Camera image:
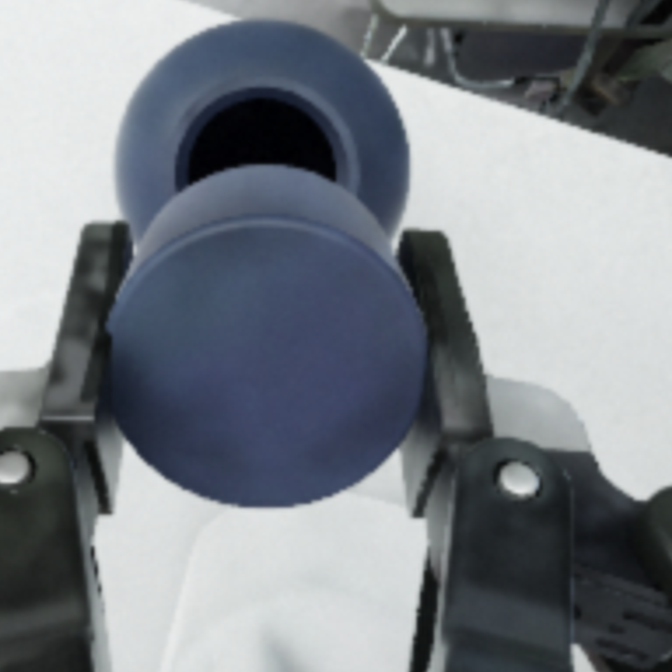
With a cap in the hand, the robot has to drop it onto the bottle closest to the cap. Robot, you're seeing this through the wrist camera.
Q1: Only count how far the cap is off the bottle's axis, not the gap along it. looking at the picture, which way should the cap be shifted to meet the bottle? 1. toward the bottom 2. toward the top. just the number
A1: 2
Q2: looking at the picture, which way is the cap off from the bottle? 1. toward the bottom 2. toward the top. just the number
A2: 1
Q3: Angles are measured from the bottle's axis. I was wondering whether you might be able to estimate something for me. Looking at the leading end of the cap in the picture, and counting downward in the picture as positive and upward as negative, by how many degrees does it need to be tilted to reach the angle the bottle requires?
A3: +13°
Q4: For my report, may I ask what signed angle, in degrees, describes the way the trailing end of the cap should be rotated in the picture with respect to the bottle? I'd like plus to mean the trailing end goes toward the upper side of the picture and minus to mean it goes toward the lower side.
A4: +13°
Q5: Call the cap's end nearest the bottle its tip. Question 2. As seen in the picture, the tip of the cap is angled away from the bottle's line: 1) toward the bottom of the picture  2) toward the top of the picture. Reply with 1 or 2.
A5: 2
